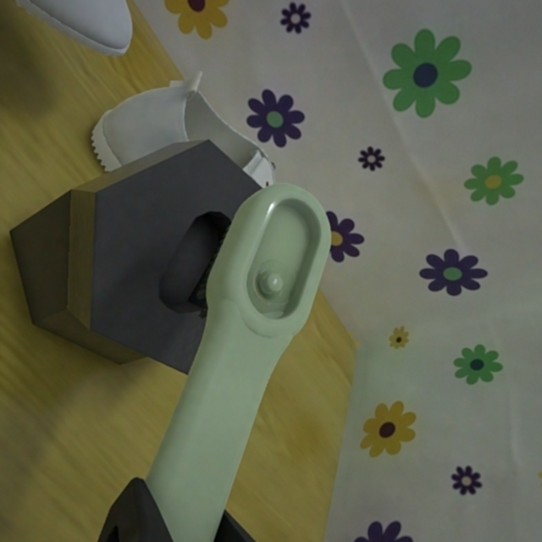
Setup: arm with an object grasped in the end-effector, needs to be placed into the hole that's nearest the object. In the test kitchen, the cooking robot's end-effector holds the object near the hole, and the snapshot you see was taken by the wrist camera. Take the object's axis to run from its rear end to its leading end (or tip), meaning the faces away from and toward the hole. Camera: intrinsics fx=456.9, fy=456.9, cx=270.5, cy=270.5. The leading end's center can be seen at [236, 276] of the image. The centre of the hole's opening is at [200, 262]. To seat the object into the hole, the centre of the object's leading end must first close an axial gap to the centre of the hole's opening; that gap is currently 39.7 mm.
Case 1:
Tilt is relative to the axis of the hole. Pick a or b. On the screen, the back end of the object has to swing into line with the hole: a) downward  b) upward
a
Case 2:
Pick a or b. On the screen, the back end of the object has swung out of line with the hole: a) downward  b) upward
b
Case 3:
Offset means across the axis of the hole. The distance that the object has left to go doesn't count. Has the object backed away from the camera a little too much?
No
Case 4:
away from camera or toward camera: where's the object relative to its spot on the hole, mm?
toward camera, 2.9 mm
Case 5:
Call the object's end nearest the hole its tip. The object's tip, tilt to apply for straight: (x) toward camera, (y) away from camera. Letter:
x
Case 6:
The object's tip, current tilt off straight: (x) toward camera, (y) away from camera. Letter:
y
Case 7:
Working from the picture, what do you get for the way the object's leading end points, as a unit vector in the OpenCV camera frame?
[-0.53, 0.19, 0.83]
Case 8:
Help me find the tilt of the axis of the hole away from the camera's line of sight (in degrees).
30°
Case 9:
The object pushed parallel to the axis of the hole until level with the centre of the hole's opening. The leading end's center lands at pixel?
[195, 262]
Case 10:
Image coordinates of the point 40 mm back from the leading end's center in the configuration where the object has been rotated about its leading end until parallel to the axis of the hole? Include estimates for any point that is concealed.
[292, 294]
